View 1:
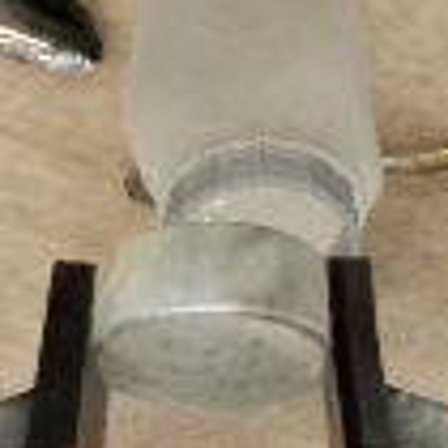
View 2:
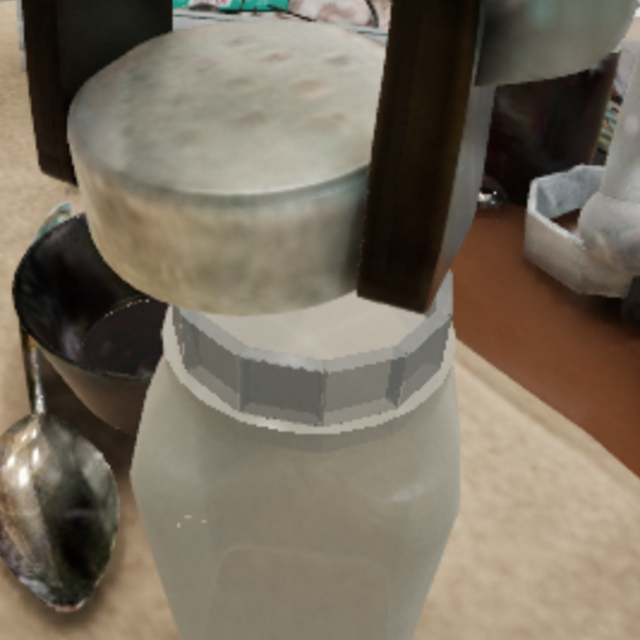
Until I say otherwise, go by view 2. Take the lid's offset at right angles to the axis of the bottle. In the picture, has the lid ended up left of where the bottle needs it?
Yes
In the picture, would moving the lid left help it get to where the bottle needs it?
No
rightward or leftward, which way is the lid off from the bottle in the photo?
leftward
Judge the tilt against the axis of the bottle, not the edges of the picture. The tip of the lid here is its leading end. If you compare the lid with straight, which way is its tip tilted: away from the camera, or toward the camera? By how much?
Away from the camera, 9 degrees
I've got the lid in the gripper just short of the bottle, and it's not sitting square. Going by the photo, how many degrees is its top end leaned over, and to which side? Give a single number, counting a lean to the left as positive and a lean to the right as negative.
4°
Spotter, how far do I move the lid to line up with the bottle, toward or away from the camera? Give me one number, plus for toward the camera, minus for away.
+4 mm
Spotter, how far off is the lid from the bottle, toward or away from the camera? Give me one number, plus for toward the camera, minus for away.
-4 mm
